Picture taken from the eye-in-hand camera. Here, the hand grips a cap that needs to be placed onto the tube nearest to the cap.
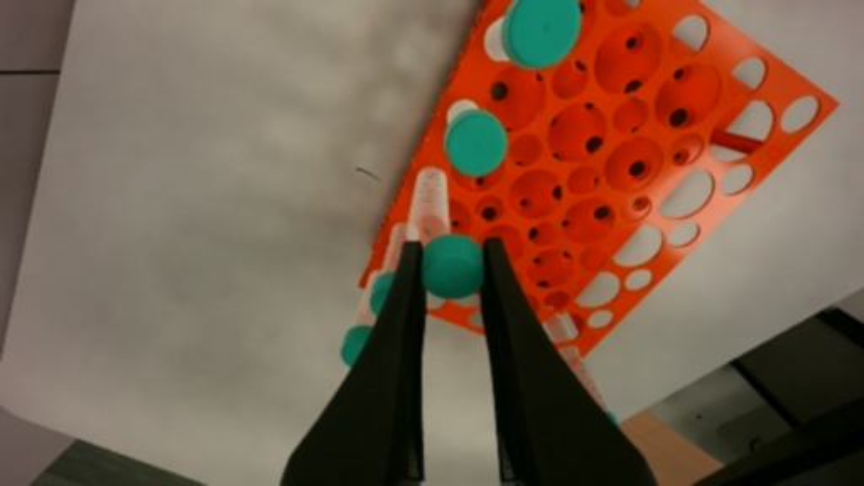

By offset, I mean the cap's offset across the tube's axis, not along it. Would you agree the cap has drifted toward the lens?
No
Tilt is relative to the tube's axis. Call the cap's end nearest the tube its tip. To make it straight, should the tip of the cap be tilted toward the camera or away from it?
The tip should be tilted 10° away from the camera.
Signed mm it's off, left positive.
-8.7 mm
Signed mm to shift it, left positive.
8.7 mm
